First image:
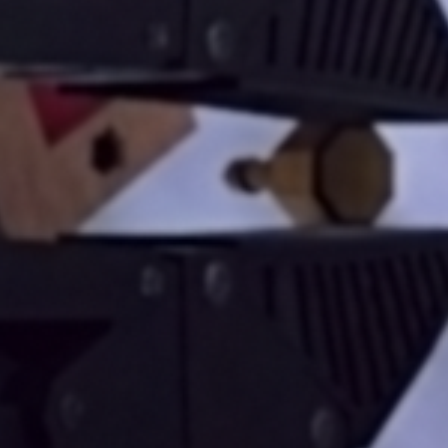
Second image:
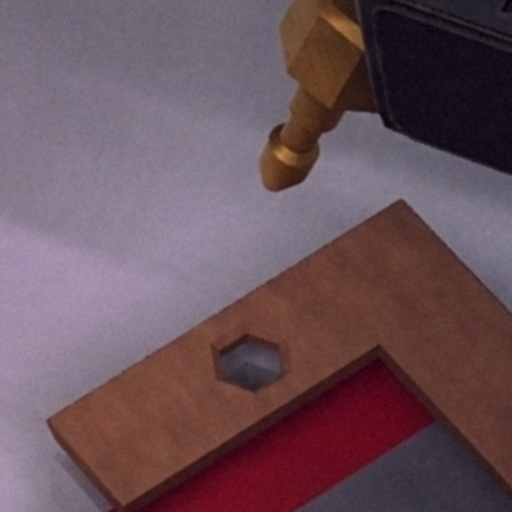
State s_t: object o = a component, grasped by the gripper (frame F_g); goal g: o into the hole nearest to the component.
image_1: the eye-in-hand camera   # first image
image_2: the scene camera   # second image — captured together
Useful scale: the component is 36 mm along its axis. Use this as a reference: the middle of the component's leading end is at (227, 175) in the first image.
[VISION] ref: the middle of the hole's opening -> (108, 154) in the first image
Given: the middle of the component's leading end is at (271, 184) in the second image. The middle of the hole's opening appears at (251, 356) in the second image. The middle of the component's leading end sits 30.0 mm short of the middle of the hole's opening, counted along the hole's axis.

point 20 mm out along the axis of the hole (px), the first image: (193, 156)
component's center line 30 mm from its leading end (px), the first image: (333, 174)
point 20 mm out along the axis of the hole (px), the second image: (250, 258)
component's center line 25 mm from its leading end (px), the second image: (347, 53)
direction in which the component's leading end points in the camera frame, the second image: [-0.27, 0.57, 0.77]
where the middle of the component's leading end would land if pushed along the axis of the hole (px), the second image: (271, 333)
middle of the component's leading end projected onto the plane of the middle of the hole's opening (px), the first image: (97, 171)
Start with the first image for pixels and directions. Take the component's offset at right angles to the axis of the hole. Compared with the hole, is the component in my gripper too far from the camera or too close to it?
It's too close to the camera.
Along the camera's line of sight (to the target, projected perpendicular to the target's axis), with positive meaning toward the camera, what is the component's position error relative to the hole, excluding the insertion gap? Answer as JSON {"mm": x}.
{"mm": 3}
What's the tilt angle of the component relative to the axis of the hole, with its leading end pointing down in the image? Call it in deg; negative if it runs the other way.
1
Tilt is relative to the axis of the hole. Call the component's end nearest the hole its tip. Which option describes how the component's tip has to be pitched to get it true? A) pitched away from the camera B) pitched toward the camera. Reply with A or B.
B
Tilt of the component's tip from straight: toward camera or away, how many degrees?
Away, 19°
